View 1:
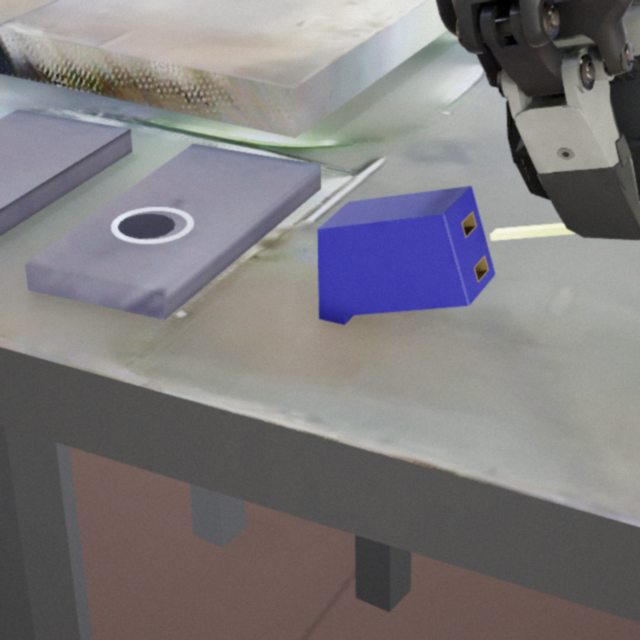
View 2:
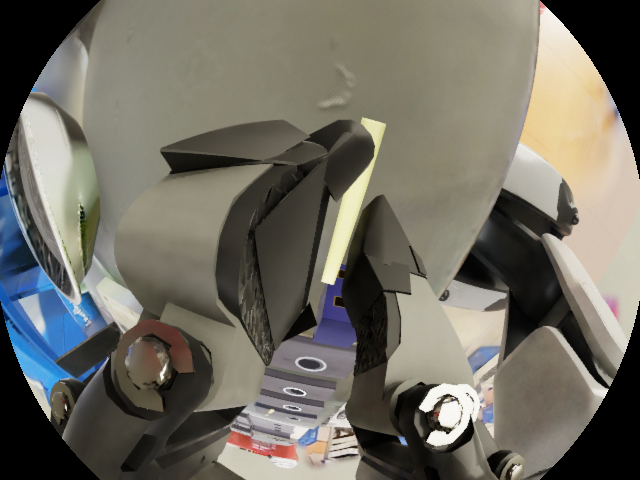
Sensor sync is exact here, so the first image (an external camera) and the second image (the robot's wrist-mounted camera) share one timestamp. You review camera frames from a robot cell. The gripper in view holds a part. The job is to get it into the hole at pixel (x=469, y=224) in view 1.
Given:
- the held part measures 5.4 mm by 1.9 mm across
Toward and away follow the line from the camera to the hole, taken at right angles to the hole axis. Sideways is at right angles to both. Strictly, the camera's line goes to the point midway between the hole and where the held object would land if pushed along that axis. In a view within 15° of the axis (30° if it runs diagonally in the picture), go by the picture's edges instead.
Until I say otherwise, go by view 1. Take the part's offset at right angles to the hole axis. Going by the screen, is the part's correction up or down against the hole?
The correction is up on the screen.
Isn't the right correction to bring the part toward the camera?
Yes
